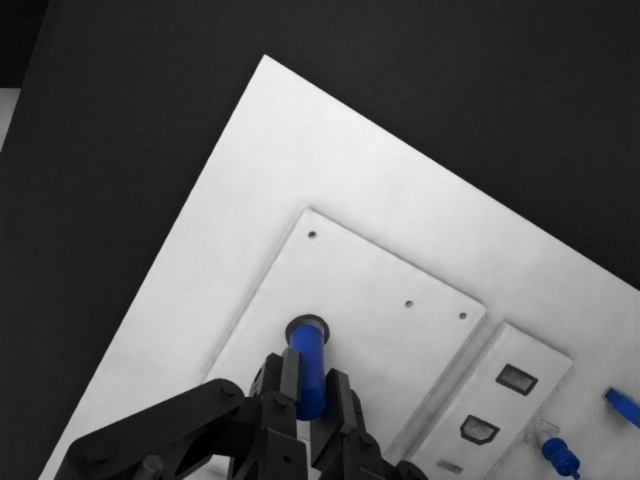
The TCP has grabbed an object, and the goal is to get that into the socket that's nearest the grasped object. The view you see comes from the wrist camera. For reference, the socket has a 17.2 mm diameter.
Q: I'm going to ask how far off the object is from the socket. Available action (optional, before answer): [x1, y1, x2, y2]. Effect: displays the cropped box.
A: [240, 260, 390, 410]
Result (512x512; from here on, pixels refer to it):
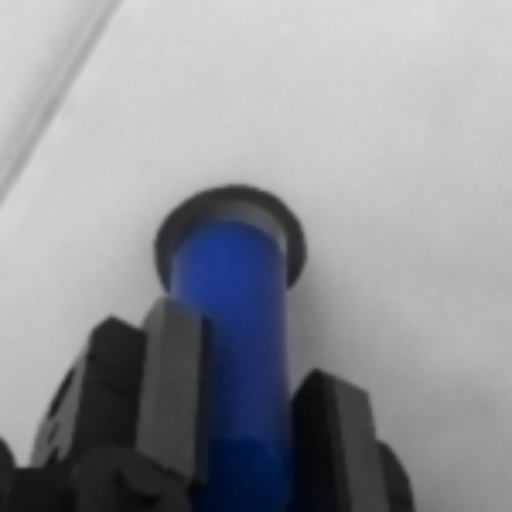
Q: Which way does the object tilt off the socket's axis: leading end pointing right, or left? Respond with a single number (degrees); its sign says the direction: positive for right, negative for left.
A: +7
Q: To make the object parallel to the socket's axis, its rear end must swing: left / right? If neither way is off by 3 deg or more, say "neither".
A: Right
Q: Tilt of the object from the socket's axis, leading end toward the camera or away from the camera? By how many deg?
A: 0 deg
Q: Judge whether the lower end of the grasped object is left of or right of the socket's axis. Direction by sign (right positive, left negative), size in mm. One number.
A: -0.4
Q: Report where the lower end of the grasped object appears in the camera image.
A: (229, 270)
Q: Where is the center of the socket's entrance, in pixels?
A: (229, 253)
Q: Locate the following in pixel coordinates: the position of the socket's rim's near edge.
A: (218, 201)
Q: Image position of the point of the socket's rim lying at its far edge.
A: (239, 304)
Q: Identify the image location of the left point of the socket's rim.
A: (170, 266)
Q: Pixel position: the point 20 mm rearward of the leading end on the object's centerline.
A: (227, 350)
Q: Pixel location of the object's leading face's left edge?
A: (173, 279)
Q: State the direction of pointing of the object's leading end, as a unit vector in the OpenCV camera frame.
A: [-0.01, -0.33, 0.94]
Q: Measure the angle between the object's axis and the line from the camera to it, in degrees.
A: 31
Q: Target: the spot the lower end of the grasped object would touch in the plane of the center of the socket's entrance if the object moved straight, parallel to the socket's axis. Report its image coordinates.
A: (226, 256)
